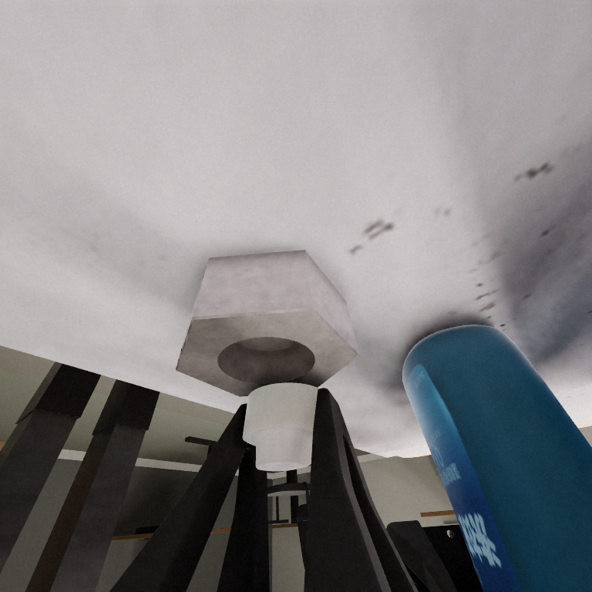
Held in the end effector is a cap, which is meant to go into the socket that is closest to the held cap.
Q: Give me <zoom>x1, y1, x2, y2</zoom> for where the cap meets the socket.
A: <zoom>160, 260, 410, 510</zoom>
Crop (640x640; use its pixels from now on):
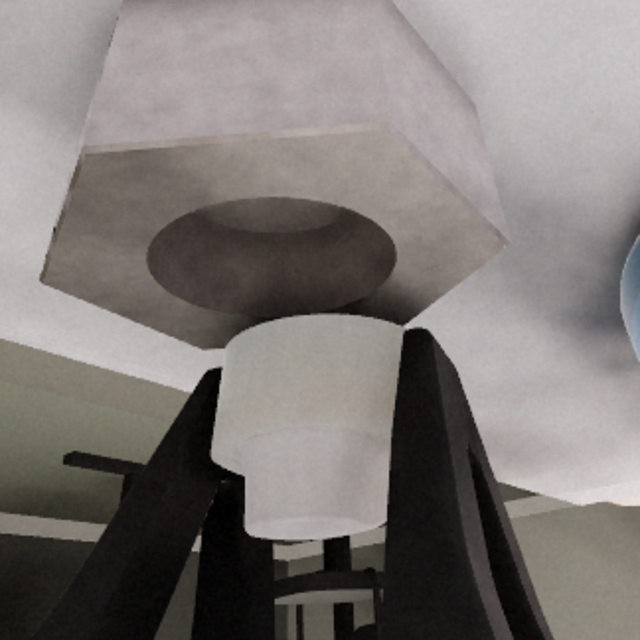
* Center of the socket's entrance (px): (274,265)
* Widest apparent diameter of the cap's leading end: 203 px
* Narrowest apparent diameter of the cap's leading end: 77 px

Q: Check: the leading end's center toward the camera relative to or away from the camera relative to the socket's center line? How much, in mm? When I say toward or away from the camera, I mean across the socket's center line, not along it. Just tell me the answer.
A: Away, 21.4 mm

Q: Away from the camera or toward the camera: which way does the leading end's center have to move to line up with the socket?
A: Toward
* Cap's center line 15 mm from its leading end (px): (326,465)
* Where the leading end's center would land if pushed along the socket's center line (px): (326,327)
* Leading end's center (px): (327,357)

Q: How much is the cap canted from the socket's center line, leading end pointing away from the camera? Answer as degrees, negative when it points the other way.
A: 0

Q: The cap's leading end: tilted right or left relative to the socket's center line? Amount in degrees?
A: Right, 2°

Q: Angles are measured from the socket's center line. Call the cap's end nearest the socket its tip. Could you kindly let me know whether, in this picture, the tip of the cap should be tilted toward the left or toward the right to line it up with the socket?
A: The tip should be tilted toward the left.
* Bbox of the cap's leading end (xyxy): [224, 314, 428, 391]
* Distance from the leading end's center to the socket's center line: 22.7 mm
